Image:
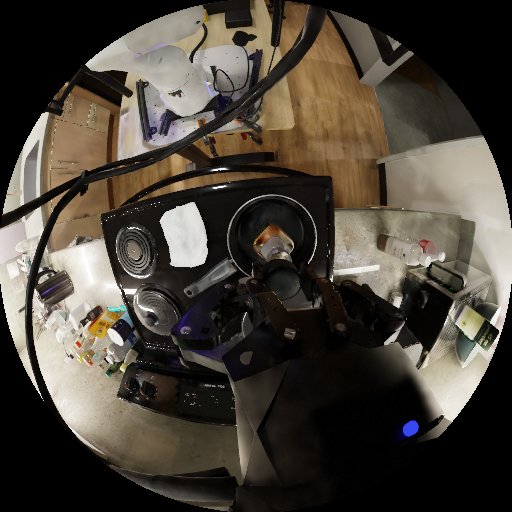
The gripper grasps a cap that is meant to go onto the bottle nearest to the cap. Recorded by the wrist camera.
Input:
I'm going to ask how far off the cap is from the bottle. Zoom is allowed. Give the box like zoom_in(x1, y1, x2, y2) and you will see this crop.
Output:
zoom_in(220, 220, 320, 320)
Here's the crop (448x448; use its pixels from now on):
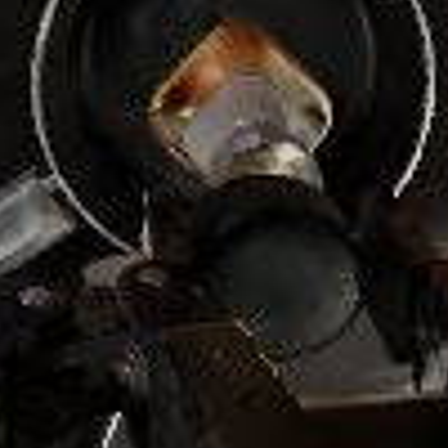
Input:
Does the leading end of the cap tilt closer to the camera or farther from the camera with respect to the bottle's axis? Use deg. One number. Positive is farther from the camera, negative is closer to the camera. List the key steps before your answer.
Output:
Leading end at (265, 249)
10 mm back along its center line: (271, 271)
If it were straight, that would be at (270, 268)
The difference has a component of 3.5 px farther from the camera
At about 4.21 px/mm, that's 3.5 / 4.21 = 0.8 mm
Its rear end leans asin(0.8 / 10) = 5° that way, so its leading end points closer to the camera
Final answer: -5
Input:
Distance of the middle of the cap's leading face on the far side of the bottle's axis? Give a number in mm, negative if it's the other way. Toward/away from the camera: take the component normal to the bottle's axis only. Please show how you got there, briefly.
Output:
Leading end at (265, 249), bottle at (269, 190)
Gap along the axis ≈ 68.3 mm
Pushed straight on, it lands at (241, 160)
Its miss has a component of 36.4 px closer to the camera
Scale that way ≈ 3.08 px/mm
Offset = 36.4 / 3.08 = 11.8 mm
Final answer: -11.8
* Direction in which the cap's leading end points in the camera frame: [-0.01, -0.37, 0.93]
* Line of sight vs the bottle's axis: 20°
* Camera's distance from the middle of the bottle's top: 24.7 cm
